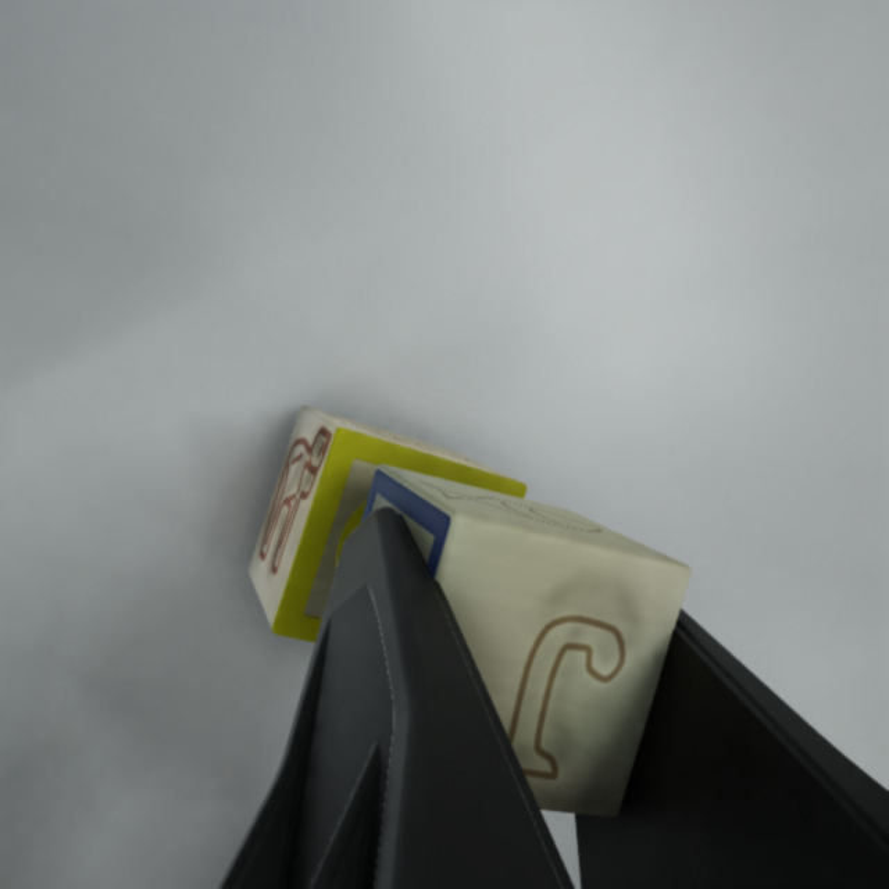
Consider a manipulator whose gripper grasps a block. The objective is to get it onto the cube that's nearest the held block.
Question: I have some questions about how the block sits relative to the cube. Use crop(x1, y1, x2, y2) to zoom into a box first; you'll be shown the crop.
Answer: crop(210, 370, 690, 850)
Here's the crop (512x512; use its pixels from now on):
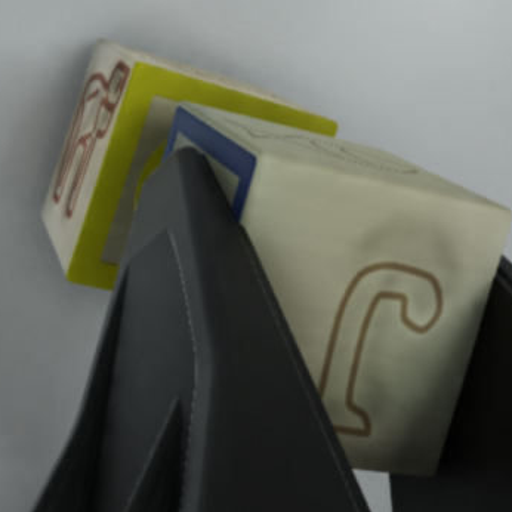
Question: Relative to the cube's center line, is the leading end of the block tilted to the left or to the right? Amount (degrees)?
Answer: left, 0.9°
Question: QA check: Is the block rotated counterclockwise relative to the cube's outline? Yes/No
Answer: Yes
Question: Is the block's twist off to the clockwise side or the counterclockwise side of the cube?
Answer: counterclockwise
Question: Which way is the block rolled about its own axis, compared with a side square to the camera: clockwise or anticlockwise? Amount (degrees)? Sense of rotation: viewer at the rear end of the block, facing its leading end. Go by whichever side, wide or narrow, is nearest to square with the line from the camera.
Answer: anticlockwise, 27.6°
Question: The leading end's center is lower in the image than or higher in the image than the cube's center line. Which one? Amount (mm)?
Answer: lower, 3.2 mm
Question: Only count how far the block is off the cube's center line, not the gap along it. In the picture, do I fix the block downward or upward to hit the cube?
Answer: Fix it upward in the picture.
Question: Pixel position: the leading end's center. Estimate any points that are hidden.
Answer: (253, 236)
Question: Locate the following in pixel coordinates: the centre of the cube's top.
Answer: (207, 199)
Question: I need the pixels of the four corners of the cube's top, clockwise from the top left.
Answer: (136, 59), (341, 122), (272, 327), (64, 282)
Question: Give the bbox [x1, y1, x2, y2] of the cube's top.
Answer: [64, 59, 341, 327]
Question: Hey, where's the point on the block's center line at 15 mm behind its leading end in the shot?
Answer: (299, 276)
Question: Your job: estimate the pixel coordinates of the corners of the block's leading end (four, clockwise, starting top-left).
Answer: (176, 98), (385, 149), (323, 361), (111, 329)
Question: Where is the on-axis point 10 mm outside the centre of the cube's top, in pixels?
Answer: (230, 221)
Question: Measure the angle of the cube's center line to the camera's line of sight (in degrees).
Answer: 22.4°
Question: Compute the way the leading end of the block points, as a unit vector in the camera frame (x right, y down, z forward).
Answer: [-0.33, -0.15, 0.93]
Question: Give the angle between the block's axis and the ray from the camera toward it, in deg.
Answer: 26.5°
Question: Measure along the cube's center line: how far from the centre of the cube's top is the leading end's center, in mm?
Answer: 6.9 mm
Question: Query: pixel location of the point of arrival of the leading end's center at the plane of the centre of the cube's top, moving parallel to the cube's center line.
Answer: (236, 220)
